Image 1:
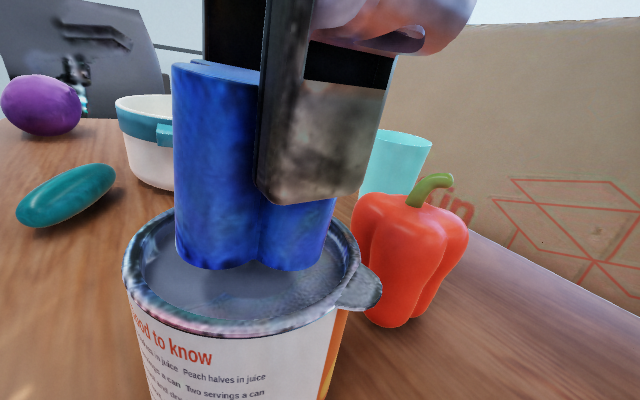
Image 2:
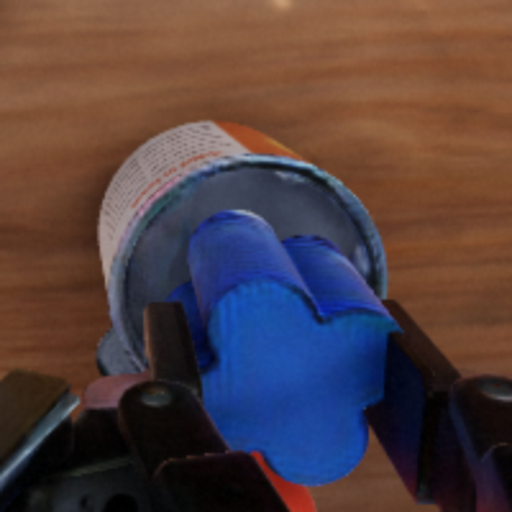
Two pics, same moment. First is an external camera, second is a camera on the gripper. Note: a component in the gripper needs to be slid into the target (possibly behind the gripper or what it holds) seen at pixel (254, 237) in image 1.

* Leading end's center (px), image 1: (253, 226)
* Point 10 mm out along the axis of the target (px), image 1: (255, 208)
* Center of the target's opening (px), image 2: (249, 292)
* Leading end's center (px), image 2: (253, 297)
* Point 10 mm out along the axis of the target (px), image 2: (259, 308)
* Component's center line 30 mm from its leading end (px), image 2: (279, 360)
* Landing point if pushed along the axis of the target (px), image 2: (249, 291)
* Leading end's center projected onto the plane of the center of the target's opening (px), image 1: (253, 238)
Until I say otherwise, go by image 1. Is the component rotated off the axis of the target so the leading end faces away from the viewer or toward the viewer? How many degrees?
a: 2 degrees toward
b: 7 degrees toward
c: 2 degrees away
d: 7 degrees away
c
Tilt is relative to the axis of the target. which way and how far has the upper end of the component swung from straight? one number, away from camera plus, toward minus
-2°
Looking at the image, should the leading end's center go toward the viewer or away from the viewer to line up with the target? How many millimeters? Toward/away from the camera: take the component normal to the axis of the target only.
Away, 0.2 mm
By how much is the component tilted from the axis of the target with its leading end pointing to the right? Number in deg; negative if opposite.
-4
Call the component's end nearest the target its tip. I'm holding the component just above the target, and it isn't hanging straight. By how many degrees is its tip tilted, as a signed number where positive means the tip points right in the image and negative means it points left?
-4°
